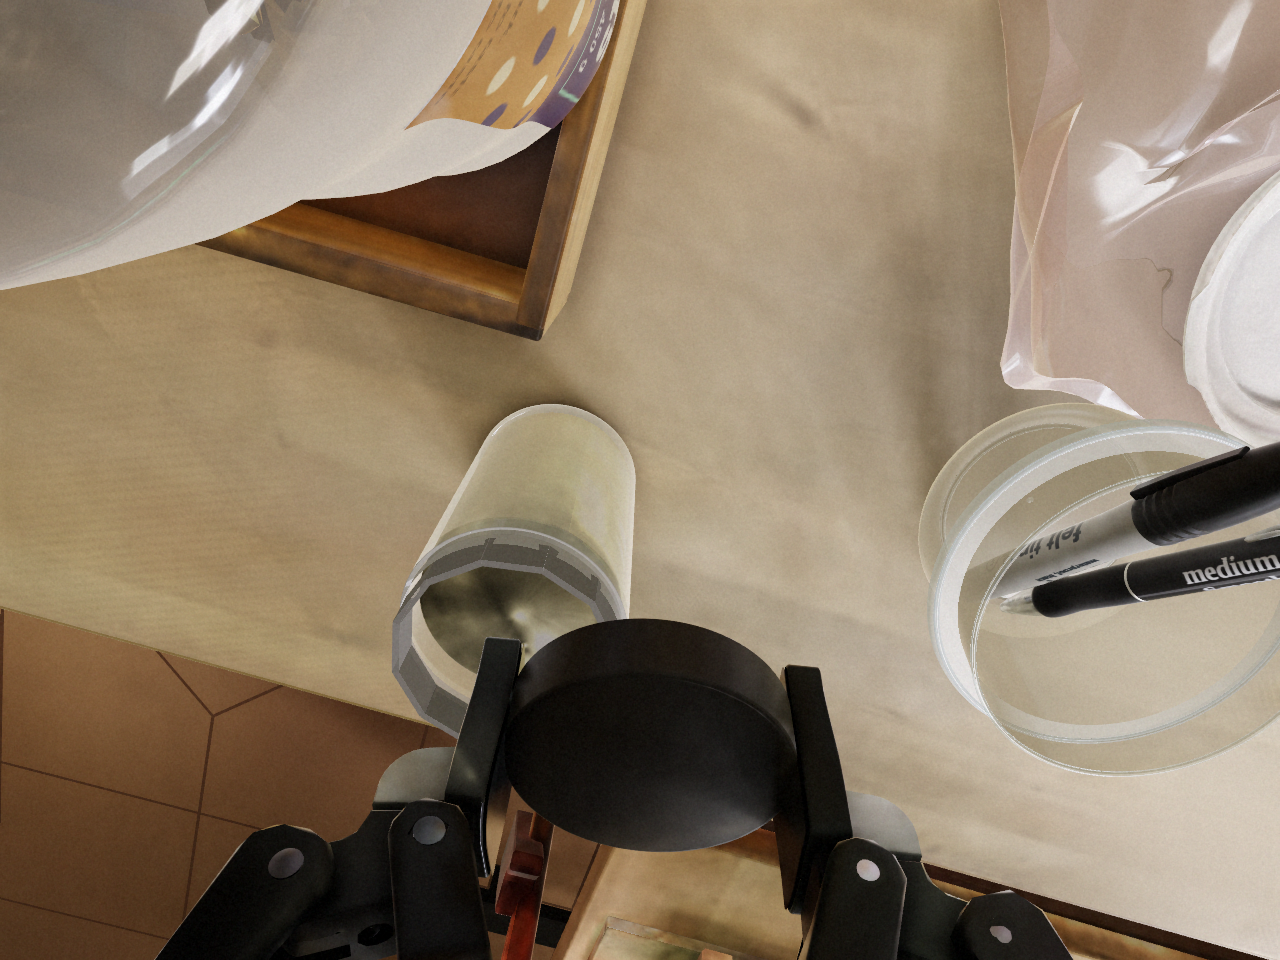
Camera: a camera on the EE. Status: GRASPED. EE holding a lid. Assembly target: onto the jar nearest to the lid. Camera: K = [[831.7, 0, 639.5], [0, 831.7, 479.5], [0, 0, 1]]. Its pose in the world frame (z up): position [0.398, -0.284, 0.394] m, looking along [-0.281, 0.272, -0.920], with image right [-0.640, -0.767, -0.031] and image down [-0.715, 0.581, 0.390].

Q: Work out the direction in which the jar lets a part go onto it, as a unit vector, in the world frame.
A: [0.00, 0.00, -1.00]

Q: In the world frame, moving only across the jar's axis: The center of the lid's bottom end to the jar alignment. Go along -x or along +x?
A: +x

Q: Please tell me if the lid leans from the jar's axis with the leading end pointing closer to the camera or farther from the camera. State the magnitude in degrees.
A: Closer, 12°

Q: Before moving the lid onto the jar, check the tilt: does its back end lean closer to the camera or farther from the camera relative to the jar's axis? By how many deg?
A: Farther, 12°
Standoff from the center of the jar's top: 11.1 mm
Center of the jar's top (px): (503, 661)

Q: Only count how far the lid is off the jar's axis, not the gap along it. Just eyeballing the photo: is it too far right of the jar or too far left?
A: It's too far right.

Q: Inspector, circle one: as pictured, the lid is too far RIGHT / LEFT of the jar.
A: Right

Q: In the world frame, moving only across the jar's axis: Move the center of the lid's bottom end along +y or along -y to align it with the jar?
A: +y
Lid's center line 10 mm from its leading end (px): (649, 758)
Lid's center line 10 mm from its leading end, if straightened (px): (649, 750)
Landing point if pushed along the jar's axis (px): (651, 678)
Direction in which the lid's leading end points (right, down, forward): [0.04, -0.57, 0.82]
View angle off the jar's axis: 37°
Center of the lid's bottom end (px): (650, 714)
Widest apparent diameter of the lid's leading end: 278 px
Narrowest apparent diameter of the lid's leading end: 180 px
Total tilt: 12°
